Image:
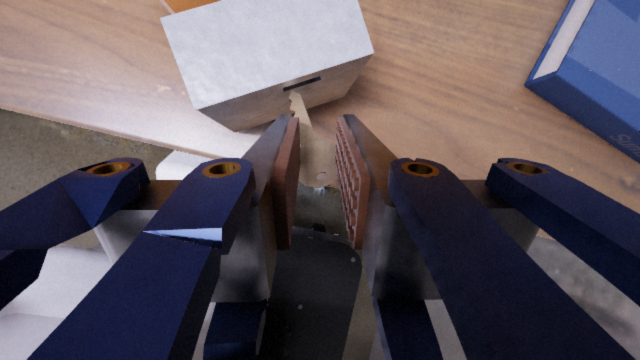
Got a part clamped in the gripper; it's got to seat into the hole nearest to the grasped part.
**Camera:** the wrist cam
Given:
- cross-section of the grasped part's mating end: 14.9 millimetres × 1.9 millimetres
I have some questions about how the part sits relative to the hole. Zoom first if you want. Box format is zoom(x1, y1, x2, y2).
zoom(200, 30, 360, 190)
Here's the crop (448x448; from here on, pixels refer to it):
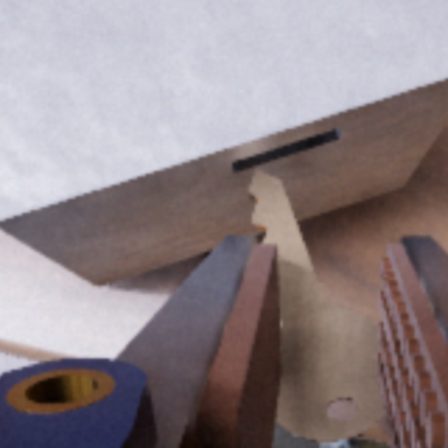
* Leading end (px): (258, 171)
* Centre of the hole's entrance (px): (287, 150)
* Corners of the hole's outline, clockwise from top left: (232, 162), (342, 126), (339, 139), (233, 173)
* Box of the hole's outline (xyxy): [232, 126, 342, 173]
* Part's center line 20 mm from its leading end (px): (297, 286)
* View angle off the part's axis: 64 deg
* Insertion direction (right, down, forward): [-0.33, -0.94, -0.07]
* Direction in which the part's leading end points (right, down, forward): [-0.32, -0.94, 0.09]
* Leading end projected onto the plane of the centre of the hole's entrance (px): (254, 162)

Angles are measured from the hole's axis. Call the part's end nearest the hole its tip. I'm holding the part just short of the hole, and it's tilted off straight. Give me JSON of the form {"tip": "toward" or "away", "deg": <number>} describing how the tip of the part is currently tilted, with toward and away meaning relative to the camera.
{"tip": "away", "deg": 10}

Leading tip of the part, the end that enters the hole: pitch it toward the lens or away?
Toward the lens
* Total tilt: 10 deg
